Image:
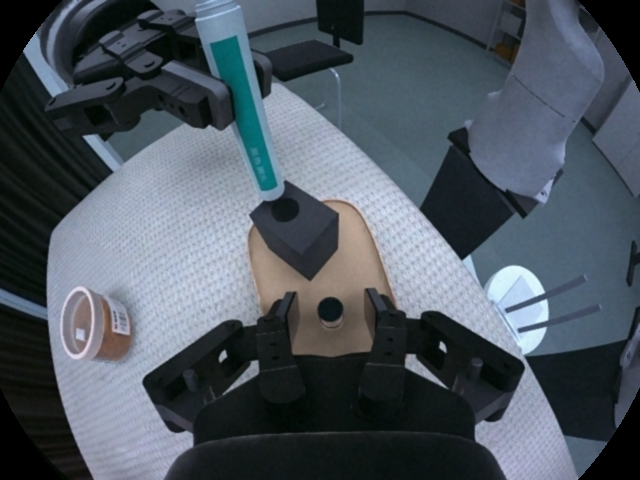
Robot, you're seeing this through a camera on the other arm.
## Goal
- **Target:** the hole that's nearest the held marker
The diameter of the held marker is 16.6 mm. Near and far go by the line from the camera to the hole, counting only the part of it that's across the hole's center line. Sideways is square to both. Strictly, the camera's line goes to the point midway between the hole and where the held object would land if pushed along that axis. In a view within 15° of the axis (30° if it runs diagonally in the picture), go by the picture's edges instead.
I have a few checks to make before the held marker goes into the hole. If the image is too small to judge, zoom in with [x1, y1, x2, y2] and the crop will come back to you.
[190, 100, 330, 240]
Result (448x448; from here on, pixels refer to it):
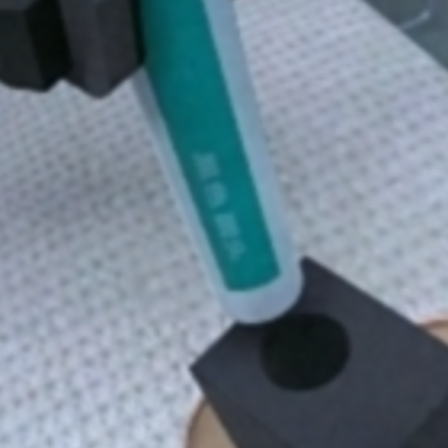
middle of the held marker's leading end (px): (259, 288)
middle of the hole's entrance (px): (304, 350)
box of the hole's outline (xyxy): [259, 312, 350, 391]
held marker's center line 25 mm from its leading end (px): (228, 195)
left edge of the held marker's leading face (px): (217, 302)
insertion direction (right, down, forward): [0.06, 0.43, 0.90]
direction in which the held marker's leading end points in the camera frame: [0.04, 0.44, 0.90]
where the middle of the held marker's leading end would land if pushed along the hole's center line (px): (272, 325)

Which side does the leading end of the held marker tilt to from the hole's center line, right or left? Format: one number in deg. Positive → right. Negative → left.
-1

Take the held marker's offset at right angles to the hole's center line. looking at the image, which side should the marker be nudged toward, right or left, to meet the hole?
right

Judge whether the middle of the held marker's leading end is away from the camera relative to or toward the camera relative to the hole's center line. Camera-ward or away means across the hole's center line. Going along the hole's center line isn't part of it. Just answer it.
away

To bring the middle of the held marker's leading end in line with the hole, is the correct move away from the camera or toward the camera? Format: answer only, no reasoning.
toward
